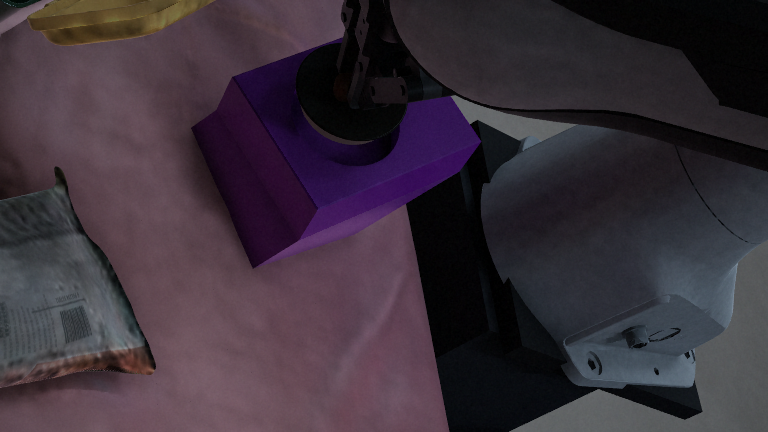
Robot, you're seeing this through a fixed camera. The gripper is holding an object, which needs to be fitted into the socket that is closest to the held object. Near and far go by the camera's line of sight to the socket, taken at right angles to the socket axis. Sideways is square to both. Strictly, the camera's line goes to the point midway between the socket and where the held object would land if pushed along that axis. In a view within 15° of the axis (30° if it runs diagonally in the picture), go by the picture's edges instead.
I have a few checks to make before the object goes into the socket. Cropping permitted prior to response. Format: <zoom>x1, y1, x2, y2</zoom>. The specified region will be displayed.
<zoom>240, 30, 450, 240</zoom>
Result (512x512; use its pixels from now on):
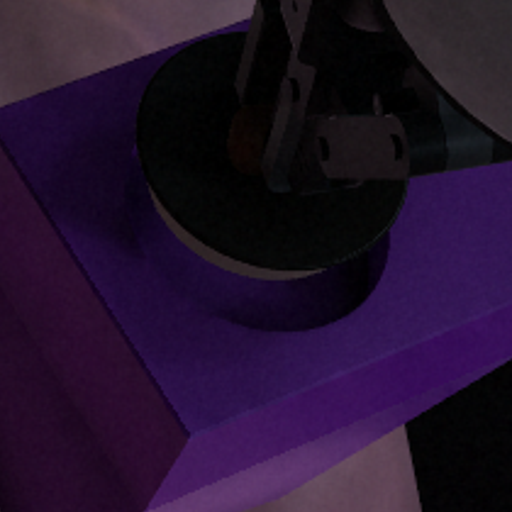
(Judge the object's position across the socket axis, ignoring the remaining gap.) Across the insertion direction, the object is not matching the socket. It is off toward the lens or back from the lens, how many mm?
Toward the lens, 2.8 mm.
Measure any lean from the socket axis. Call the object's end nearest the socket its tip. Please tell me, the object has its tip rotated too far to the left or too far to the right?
Too far to the right.
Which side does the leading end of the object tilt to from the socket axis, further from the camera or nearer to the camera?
further
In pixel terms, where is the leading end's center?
x=258, y=181
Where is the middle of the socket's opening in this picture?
x=258, y=211
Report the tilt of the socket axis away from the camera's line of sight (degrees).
38
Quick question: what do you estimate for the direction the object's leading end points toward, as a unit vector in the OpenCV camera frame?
[-0.27, 0.48, 0.84]
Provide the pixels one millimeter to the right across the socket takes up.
4.6
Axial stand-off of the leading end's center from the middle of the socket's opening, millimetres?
12.5 mm
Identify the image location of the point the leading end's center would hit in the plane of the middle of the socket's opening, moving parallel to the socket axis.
x=240, y=212
